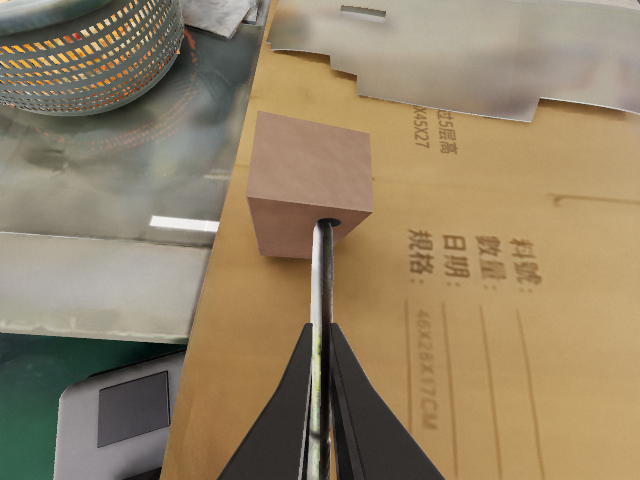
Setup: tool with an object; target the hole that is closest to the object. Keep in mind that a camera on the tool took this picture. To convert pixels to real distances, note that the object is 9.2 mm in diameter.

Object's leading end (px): x=323, y=221
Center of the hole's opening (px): x=328, y=222
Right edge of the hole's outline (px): x=340, y=222
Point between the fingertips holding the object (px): x=320, y=332
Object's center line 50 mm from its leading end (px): x=321, y=340
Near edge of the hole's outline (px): x=329, y=218
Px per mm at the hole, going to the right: 2.2
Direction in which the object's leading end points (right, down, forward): [0.02, -0.99, 0.10]
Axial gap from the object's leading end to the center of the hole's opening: 1 mm
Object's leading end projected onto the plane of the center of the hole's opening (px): x=323, y=219
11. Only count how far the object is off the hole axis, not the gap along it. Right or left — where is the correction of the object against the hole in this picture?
Right
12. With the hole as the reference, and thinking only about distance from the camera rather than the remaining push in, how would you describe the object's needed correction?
Further from the camera
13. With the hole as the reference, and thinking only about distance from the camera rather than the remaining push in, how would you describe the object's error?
Closer to the camera than the target
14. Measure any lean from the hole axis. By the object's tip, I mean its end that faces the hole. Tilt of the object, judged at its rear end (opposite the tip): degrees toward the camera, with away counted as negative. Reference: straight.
-11°
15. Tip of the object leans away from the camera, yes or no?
No
